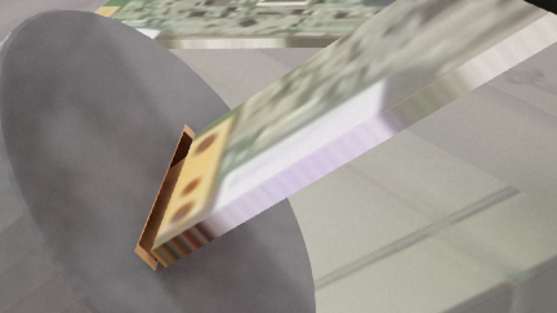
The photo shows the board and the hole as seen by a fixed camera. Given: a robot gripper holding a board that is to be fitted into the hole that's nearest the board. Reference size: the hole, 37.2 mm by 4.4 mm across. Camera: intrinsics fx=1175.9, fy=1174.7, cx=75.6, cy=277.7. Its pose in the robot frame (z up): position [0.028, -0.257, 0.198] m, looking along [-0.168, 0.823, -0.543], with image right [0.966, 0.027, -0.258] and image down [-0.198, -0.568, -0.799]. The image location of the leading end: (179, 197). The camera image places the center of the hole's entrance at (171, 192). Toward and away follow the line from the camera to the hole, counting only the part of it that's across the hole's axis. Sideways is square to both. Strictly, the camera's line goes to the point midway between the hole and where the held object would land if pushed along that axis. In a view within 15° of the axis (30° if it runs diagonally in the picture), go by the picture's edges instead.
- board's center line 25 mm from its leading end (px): (292, 127)
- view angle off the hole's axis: 59°
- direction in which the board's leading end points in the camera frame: [-0.69, 0.42, 0.59]
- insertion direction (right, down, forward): [-0.65, 0.46, 0.60]
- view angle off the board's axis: 60°
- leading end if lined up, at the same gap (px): (176, 188)
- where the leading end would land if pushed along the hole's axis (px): (174, 201)

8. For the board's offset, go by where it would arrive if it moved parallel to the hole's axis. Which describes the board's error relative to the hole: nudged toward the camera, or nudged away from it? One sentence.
It's nudged toward the camera.

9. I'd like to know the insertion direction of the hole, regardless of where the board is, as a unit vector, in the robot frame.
[-0.82, 0.22, -0.52]

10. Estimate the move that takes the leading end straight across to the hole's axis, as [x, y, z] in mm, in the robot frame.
[-0.3, 1.5, 1.1]

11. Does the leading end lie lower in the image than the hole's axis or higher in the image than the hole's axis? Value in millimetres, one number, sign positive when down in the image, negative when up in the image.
1.6

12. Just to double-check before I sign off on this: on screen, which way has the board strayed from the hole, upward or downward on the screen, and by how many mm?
Downward, 1.6 mm

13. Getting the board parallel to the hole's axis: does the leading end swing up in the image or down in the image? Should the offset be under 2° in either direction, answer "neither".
down

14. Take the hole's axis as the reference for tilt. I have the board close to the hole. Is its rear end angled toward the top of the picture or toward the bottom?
Bottom
